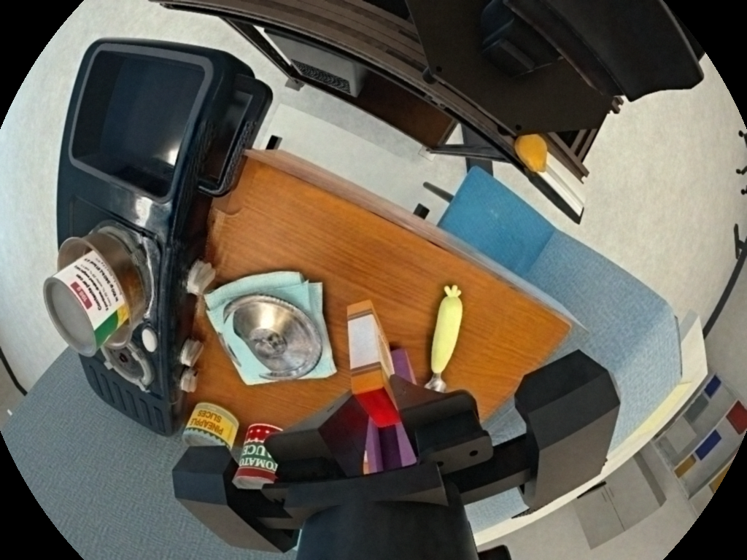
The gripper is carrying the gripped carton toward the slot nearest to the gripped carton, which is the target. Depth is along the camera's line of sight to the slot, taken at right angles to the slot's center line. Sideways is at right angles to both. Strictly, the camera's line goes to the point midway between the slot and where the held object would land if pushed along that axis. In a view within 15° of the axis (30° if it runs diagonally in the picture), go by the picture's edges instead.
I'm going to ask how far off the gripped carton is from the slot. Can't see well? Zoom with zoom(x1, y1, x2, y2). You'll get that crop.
zoom(290, 280, 520, 510)
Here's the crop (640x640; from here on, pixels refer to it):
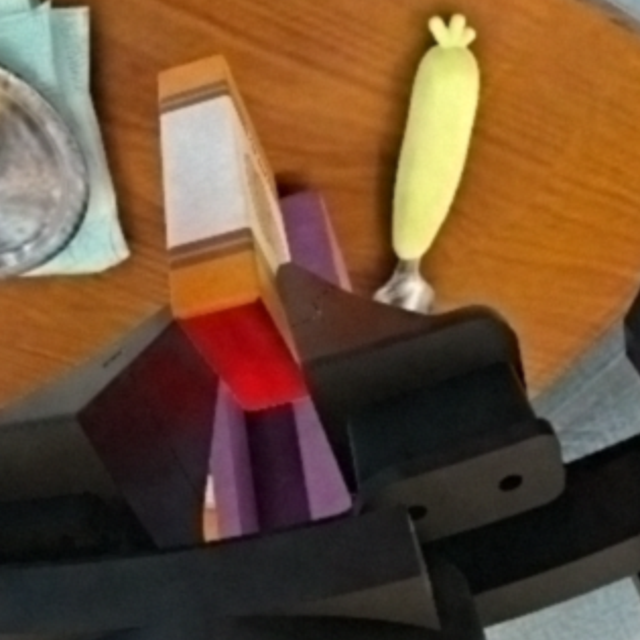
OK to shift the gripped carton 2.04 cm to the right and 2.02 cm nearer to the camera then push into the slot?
Not yet. That move goes the wrong way. Swing the gripped carton's rear end 3.2° nearer to the camera, pivoting on its leading end. Move the gripped carton 2.04 cm to the left and 2.02 cm nearer to the camera. Then push it straight in.
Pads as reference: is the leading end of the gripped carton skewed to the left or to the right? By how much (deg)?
Right, 0.2°
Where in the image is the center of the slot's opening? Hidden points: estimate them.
(261, 423)
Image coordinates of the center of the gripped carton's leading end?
(261, 282)
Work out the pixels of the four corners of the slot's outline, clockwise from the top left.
(216, 319), (276, 305), (315, 541), (243, 553)
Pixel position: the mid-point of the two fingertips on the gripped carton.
(251, 286)
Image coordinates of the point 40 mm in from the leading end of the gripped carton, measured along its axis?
(212, 190)
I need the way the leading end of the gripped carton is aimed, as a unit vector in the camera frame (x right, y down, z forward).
[0.30, 0.77, 0.57]
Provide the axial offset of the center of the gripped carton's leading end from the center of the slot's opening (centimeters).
3.22 cm
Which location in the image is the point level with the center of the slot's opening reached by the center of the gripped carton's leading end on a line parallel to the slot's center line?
(288, 333)
